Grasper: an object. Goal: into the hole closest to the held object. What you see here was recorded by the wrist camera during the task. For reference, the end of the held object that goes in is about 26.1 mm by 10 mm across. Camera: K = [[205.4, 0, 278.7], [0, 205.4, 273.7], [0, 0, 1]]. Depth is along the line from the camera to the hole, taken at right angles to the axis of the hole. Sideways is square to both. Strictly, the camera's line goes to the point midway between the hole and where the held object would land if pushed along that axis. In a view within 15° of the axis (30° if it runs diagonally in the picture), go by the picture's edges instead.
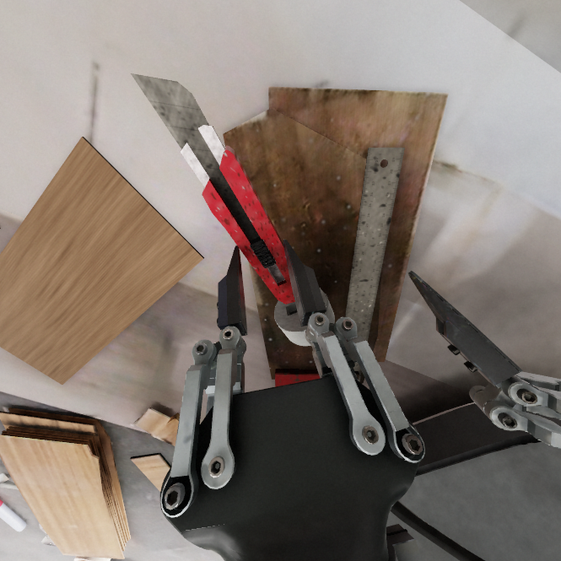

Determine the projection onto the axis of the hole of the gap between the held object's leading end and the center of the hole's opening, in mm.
11.7
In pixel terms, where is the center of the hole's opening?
(299, 306)
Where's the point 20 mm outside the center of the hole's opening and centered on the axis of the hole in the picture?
(291, 293)
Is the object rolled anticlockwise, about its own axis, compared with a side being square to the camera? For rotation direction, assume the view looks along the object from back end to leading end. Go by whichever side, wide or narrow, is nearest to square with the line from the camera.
No
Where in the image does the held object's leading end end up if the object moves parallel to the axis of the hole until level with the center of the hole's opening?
(299, 304)
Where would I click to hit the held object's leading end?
(295, 297)
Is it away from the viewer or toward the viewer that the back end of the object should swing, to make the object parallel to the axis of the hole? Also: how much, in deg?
3° away
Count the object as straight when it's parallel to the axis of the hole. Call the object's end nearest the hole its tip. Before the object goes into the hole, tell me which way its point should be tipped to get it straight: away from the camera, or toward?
Toward
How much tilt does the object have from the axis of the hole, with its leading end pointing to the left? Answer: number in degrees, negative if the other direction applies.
0
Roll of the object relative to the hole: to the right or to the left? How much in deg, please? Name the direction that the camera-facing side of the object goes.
1° right
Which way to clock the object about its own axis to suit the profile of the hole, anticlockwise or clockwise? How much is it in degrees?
1° clockwise
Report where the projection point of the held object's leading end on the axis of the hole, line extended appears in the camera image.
(295, 299)
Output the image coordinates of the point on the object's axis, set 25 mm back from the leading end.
(285, 281)
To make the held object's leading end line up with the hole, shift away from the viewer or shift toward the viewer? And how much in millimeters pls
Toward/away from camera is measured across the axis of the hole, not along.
1.7 mm toward
